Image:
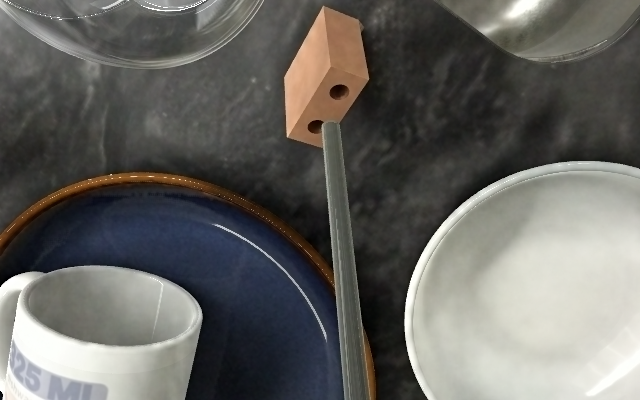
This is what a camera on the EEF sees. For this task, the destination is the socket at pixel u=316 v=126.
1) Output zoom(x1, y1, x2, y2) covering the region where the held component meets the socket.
zoom(250, 70, 380, 200)
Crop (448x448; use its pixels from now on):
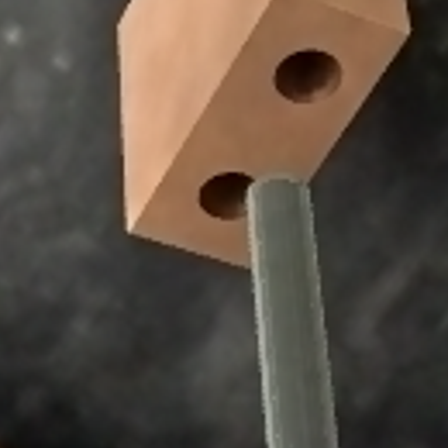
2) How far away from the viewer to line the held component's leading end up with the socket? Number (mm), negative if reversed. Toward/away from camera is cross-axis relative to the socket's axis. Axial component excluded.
7.8
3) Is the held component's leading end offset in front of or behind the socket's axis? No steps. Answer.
in front
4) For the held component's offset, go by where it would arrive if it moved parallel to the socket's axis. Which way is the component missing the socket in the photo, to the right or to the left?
It's missing it to the right.
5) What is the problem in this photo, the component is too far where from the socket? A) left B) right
B
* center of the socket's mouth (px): x=230, y=196
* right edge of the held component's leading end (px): x=309, y=192
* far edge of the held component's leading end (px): x=279, y=217
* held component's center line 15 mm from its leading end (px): x=288, y=300
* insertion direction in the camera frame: [-0.07, -0.77, 0.63]
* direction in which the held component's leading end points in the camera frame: [-0.06, -0.78, 0.63]
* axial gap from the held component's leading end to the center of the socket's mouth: 8.6 mm
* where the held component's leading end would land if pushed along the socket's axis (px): x=271, y=139
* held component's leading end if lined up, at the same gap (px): x=235, y=252
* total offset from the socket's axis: 9.3 mm
